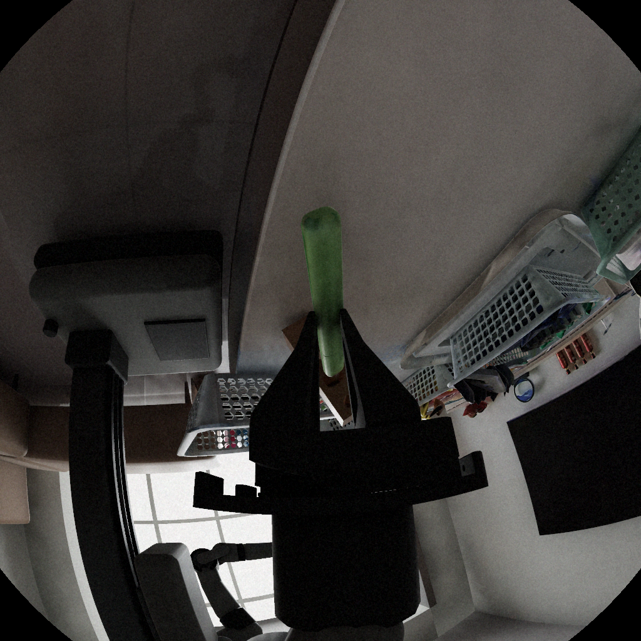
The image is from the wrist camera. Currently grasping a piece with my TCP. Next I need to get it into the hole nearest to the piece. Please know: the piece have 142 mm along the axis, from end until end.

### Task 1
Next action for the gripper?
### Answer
Tilt the piece's tail end 5° towards the camera, pivoting on its leading end. Then push it straight in.
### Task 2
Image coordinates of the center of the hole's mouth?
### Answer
(333, 377)
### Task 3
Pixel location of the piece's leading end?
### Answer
(333, 370)
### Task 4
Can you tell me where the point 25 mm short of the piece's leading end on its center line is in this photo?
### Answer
(332, 355)
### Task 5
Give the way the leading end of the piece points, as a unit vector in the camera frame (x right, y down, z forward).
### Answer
[0.07, 0.57, 0.82]
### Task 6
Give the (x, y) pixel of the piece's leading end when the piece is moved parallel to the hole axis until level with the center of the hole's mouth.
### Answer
(333, 377)
